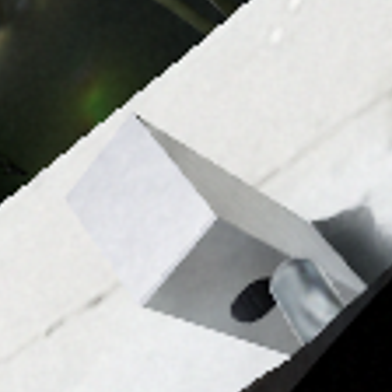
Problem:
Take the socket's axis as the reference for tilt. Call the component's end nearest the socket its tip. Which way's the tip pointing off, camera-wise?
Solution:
Away from the camera.
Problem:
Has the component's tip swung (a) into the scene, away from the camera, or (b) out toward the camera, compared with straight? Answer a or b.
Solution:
a
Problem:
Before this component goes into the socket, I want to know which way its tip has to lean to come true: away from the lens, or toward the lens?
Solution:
Toward the lens
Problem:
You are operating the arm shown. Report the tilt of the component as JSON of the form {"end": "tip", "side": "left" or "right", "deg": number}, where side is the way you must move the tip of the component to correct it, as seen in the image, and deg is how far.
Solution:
{"end": "tip", "side": "left", "deg": 6}
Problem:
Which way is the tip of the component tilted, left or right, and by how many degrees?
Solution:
Right, 6 degrees
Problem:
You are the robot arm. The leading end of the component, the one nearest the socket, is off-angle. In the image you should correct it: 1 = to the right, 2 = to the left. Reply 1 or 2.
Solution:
2
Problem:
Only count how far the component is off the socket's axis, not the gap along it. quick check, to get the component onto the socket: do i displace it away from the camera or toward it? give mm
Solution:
away from the camera, 7.7 mm
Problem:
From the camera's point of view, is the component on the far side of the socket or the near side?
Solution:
The near side
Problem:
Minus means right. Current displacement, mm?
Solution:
-7.5 mm
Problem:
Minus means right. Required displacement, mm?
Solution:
7.5 mm
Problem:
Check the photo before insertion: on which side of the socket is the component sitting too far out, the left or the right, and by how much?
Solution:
The right, 7.5 mm
